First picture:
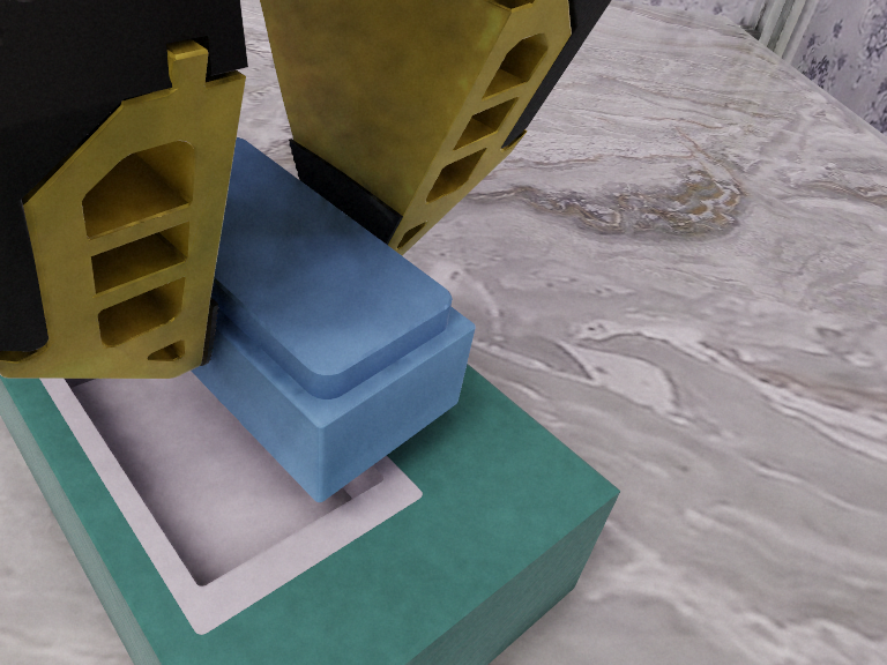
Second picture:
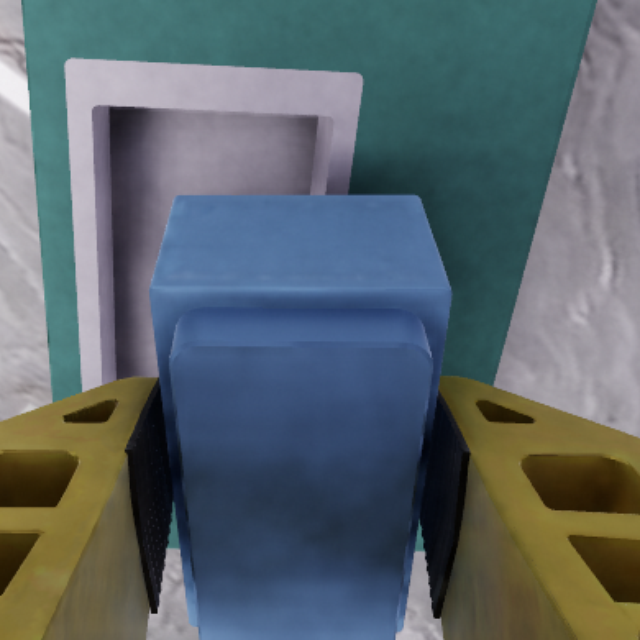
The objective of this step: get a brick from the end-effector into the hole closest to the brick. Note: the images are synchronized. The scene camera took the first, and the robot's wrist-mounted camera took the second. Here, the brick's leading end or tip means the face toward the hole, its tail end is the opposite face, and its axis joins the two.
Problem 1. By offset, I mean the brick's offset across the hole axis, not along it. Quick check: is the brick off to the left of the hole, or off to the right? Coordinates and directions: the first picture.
It's off to the right.
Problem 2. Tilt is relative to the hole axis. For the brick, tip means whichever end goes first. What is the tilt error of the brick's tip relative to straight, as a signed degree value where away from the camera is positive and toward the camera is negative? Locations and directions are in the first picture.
+5°
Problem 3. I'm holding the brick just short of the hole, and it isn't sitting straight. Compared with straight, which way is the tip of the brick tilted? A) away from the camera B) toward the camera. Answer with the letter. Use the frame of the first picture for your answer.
A
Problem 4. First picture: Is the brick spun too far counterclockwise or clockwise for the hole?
Counterclockwise
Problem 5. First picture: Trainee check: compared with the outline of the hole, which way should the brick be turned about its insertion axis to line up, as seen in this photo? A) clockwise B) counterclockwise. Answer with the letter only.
A
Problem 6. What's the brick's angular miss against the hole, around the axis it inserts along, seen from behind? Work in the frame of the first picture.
5 degrees counterclockwise
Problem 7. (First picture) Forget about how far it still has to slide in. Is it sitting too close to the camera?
No
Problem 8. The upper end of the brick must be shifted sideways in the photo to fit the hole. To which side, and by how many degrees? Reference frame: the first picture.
Right, 2°
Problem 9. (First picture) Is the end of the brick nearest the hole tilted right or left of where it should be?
right
